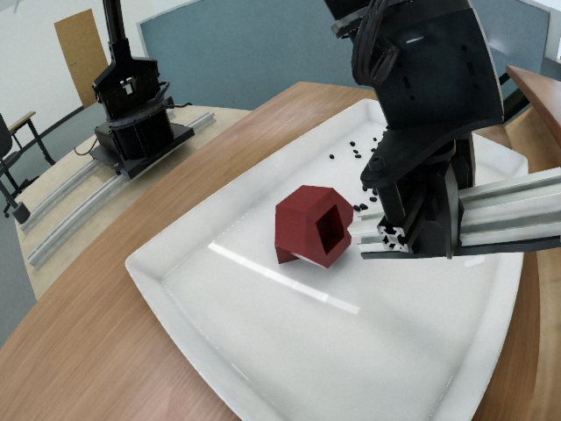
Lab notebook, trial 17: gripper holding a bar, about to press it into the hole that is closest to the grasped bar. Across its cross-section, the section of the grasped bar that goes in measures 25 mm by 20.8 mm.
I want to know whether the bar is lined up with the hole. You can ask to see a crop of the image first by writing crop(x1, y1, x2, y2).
crop(290, 170, 540, 420)
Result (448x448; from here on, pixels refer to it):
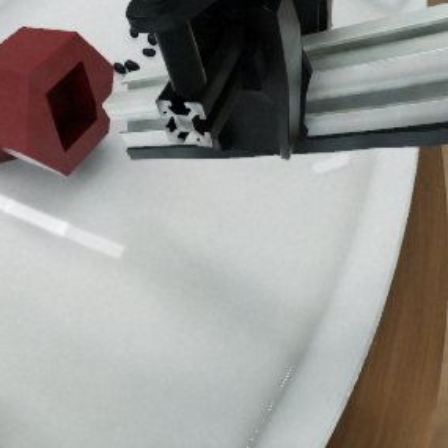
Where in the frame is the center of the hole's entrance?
(73, 106)
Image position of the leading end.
(130, 115)
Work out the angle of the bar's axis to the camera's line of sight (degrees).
47°
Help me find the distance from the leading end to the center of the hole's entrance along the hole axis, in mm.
25 mm
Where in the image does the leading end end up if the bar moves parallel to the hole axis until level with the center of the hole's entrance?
(79, 103)
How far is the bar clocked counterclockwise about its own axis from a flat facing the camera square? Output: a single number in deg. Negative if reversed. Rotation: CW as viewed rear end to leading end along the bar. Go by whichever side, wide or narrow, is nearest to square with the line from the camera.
36
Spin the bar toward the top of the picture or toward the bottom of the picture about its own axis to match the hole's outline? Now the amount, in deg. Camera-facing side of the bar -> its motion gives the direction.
Up, 2°
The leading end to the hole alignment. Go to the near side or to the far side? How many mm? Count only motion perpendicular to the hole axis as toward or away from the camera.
Near side, 3 mm
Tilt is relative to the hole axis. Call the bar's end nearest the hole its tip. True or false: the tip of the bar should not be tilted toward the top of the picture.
False
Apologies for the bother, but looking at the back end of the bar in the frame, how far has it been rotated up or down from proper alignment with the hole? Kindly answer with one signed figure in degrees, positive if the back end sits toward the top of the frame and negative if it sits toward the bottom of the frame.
+14°
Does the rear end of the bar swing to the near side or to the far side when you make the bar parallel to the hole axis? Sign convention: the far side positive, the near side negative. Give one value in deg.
12
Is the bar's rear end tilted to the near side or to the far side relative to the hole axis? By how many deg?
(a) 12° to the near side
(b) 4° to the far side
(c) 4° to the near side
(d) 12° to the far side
a
